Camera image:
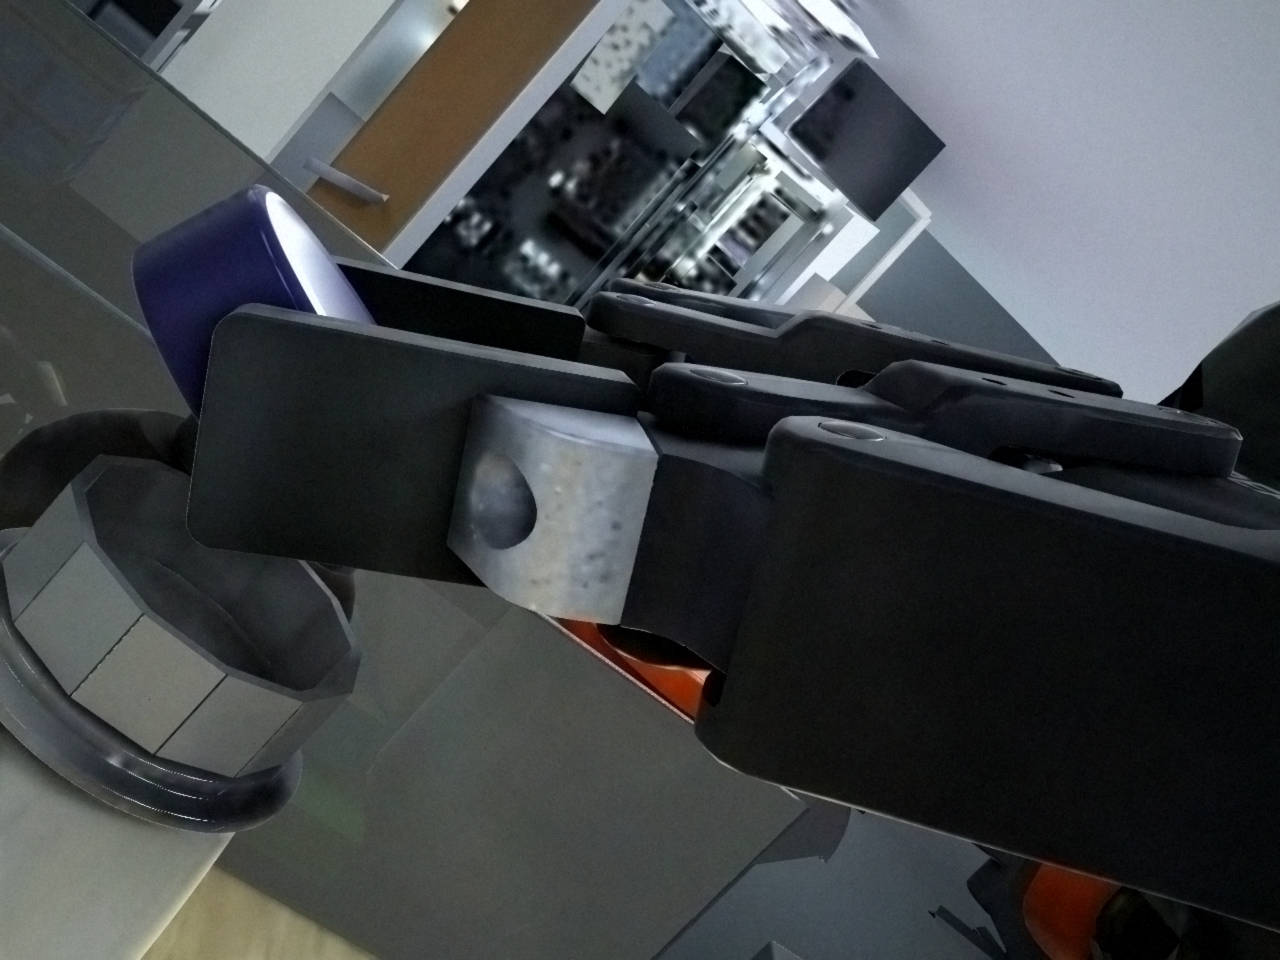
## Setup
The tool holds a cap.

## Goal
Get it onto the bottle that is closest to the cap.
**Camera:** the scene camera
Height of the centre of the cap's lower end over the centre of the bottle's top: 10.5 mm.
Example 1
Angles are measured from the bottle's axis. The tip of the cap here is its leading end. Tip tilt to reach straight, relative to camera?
6° away from the camera.

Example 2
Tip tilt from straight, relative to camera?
6° toward the camera.

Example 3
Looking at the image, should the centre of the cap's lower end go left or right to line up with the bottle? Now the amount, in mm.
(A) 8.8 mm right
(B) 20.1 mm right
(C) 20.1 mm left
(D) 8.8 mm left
A

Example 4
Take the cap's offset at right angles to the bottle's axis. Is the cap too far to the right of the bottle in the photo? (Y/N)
N

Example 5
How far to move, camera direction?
11.8 mm toward the camera.

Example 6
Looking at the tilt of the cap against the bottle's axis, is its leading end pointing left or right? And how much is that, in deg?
left, 18°

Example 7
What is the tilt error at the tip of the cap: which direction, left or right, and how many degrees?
Left, 18°

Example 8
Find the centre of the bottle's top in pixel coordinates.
[226, 573]

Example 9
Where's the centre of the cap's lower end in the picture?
[250, 413]

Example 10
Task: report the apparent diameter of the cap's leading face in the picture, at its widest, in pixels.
391 px

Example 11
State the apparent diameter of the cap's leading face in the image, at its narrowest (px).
89 px

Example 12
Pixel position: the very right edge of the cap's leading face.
[353, 569]

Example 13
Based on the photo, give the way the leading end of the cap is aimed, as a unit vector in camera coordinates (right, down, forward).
[-0.86, 0.51, 0.00]

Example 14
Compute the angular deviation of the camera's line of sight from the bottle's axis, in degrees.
66°

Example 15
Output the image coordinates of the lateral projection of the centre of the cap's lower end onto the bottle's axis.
[293, 497]

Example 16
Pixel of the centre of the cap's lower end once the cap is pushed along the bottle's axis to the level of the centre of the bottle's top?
[189, 484]
